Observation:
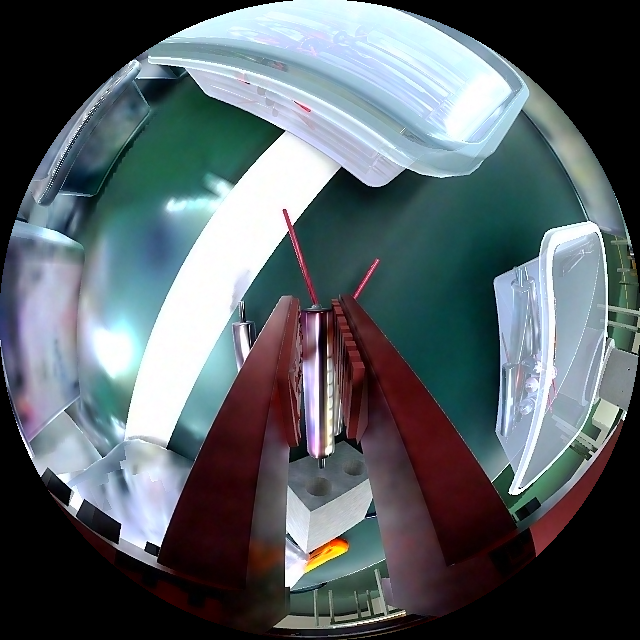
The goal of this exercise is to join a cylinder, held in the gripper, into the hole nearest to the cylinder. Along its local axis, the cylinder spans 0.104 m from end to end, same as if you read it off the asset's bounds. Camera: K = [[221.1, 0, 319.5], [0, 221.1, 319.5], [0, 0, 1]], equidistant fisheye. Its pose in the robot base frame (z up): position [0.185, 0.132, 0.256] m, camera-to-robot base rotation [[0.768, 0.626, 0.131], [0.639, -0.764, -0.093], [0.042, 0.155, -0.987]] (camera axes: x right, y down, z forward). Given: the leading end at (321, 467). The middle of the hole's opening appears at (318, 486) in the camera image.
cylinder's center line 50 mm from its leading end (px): (317, 366)
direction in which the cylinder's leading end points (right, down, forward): [0.03, 0.99, 0.14]
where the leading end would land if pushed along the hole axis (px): (319, 482)

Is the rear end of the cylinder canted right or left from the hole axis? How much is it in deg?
left, 6.1°

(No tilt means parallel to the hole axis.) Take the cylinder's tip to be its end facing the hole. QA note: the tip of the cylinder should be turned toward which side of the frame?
Left

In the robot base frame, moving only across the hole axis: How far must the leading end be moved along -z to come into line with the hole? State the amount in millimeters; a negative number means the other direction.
-2.4

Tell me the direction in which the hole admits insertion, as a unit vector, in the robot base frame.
[0.58, -0.81, 0.00]

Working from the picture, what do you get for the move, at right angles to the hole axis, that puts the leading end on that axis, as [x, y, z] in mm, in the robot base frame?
[-0.5, -0.4, 2.4]

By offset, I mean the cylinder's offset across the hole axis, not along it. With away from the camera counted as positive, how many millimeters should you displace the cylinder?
-2.5 mm

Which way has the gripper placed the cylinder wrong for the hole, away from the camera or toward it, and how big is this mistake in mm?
Away from the camera, 2.5 mm.

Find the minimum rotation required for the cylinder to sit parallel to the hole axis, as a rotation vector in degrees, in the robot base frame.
[1, 1, -6]
